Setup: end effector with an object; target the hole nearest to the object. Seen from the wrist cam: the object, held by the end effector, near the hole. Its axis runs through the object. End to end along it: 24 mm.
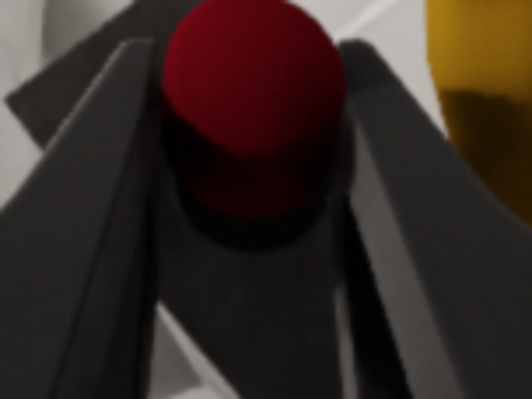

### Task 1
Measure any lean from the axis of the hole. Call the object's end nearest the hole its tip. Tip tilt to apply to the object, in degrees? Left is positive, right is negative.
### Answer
-8°
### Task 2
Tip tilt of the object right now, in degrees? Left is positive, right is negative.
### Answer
+8°
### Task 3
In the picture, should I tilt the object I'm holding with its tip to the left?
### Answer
No
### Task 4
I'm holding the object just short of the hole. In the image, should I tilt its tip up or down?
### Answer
Up
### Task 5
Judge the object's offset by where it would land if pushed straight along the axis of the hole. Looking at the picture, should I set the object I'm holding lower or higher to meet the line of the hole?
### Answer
lower
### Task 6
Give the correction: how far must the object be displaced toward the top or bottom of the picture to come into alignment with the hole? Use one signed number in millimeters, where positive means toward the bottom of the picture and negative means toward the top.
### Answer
+1.3 mm
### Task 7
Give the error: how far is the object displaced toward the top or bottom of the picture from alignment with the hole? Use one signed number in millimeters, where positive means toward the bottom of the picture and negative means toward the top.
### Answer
-1.3 mm
